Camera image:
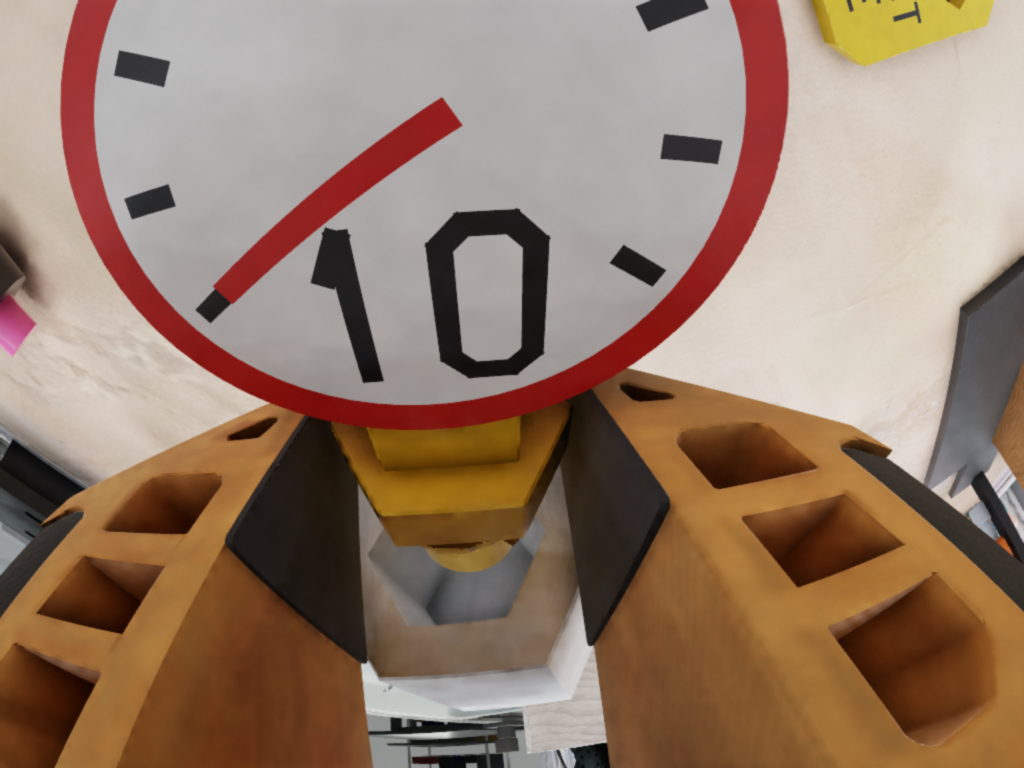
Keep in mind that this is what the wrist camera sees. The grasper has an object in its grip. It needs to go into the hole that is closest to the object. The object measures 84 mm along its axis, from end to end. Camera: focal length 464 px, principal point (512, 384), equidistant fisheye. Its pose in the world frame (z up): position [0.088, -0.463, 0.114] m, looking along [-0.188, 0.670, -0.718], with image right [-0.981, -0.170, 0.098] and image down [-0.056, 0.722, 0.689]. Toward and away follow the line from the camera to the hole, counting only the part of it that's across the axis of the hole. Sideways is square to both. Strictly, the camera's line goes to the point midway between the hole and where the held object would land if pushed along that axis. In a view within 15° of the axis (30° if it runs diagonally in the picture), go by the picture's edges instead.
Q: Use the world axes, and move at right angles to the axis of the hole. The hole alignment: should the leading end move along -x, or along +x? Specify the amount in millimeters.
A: +x, 4.1 mm

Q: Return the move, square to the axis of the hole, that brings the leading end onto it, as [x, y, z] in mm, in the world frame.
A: [4.1, 1.5, -1.5]

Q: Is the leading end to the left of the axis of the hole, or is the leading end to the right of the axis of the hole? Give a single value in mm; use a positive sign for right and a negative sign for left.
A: 3.3

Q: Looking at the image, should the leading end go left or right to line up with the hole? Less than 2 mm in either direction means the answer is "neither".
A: left

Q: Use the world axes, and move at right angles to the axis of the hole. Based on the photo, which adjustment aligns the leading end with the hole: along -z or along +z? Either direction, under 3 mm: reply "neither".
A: neither

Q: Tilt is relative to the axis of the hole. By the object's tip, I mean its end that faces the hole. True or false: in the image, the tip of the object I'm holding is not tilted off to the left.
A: False

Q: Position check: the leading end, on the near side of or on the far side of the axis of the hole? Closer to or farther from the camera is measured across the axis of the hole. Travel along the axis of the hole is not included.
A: near side

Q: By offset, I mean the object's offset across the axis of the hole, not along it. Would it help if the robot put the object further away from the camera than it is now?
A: Yes

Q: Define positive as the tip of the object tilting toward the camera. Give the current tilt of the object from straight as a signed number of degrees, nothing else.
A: -5.7

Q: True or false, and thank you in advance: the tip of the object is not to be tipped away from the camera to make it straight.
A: True
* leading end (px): (469, 533)
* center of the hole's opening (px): (452, 544)
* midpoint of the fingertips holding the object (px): (454, 401)
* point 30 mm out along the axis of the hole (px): (385, 438)
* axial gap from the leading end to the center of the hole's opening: 5.8 mm
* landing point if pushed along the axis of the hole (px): (477, 548)
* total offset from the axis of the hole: 4.6 mm
